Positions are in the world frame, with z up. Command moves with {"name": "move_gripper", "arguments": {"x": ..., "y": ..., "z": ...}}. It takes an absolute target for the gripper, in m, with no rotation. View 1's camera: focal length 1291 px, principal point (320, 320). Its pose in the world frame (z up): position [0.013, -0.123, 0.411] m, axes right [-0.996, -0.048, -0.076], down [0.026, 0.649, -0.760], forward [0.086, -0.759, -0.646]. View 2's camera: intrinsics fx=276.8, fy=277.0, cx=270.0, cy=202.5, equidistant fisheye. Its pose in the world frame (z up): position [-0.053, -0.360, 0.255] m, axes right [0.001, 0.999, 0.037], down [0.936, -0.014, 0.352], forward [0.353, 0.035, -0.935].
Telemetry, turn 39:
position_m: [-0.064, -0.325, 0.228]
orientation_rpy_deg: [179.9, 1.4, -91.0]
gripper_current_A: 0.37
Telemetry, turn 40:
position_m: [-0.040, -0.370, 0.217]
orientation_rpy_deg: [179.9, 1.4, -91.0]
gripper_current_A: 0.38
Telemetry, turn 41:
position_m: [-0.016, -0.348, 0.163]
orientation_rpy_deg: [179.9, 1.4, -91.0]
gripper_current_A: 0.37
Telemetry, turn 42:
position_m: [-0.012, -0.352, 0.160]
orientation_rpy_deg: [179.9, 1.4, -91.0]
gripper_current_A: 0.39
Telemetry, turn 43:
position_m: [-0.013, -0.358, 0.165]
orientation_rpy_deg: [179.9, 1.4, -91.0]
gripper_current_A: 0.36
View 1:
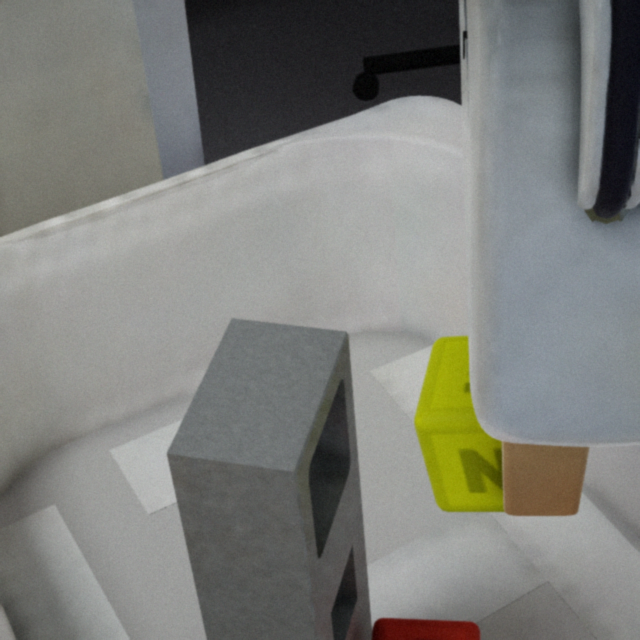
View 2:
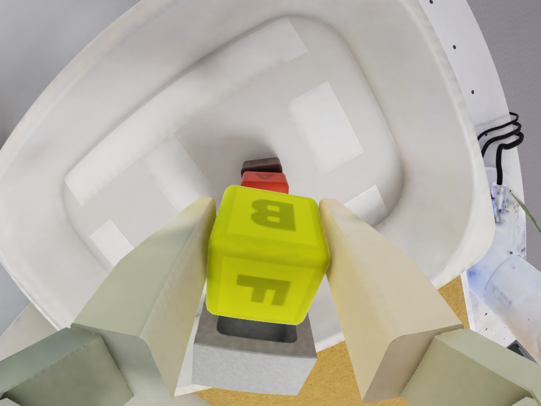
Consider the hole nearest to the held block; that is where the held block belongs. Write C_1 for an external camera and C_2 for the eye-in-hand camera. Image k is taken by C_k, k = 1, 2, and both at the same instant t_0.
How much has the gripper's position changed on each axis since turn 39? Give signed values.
[0.051, -0.033, -0.063]

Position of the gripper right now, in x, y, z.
[-0.013, -0.358, 0.165]

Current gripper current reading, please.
0.36 A

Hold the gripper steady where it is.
{"name": "move_gripper", "arguments": {"x": -0.013, "y": -0.358, "z": 0.165}}

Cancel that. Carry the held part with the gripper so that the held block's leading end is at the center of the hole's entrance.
{"name": "move_gripper", "arguments": {"x": 0.015, "y": -0.358, "z": 0.148}}
